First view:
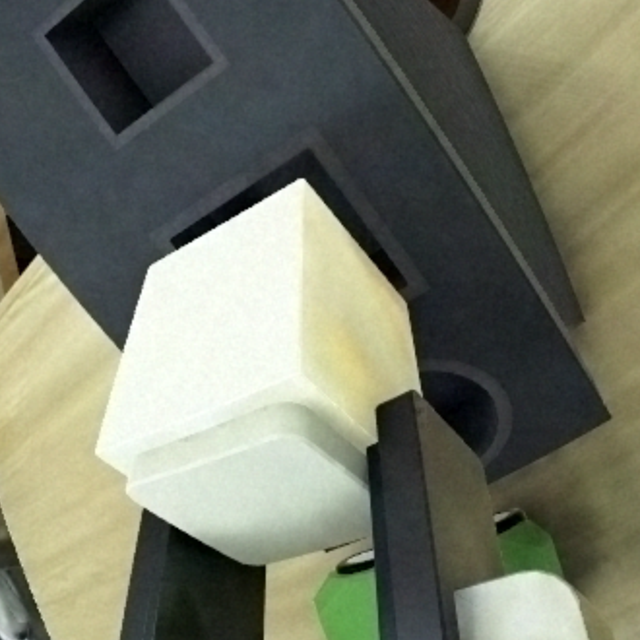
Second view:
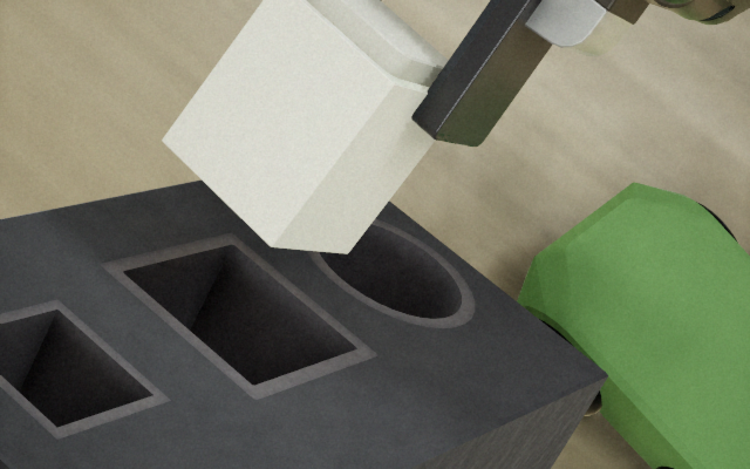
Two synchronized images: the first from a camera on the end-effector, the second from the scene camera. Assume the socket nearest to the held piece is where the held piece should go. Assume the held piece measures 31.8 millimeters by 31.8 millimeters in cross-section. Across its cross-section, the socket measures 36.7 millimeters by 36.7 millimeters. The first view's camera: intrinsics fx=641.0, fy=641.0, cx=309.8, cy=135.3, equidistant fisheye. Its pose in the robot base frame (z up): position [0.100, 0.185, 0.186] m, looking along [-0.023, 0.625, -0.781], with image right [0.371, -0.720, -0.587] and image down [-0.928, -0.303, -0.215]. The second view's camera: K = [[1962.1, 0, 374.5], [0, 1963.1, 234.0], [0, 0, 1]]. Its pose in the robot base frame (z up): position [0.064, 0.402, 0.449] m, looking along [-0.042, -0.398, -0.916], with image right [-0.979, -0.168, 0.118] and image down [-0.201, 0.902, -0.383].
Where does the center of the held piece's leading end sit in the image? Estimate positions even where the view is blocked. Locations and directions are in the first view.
[279, 286]

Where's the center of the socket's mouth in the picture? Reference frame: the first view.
[288, 263]

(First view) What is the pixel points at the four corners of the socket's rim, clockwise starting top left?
[168, 239], [308, 146], [409, 284], [271, 362]

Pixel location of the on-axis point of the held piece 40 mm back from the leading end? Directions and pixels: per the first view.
[268, 493]

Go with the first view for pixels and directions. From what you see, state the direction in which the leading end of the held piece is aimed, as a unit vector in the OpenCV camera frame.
[0.00, -0.47, 0.88]

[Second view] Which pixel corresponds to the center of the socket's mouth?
[242, 310]

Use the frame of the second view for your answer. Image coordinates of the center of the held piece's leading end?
[256, 198]

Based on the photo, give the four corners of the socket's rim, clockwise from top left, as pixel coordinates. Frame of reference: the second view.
[121, 271], [233, 244], [358, 348], [253, 385]

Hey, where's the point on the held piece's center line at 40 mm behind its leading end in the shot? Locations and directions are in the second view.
[378, 35]

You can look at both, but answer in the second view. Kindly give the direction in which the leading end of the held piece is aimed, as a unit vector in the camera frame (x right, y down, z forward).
[-0.59, 0.77, 0.25]

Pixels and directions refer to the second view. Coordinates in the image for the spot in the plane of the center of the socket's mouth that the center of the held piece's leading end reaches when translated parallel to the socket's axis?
[205, 299]

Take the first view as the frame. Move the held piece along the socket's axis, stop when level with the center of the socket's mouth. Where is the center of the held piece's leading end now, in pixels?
[293, 229]

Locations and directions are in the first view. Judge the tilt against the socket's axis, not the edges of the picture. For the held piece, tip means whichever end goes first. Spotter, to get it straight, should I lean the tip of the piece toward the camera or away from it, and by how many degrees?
Away from the camera, 12°

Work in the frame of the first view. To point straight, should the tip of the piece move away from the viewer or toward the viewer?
away

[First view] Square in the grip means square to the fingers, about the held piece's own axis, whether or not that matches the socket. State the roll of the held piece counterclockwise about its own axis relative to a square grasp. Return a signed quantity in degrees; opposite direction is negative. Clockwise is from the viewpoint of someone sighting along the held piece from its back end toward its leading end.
0

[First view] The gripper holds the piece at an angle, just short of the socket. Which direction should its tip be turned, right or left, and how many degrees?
Right, 7 degrees

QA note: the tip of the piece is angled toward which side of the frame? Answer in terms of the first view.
Left

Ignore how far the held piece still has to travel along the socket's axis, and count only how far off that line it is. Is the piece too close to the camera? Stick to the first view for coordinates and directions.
Yes.

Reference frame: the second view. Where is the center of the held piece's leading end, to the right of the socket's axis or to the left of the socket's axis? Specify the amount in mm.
left, 8 mm

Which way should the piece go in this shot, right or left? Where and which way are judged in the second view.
It should go right.

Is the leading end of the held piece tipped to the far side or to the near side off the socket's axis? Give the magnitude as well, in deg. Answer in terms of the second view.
near side, 10 deg
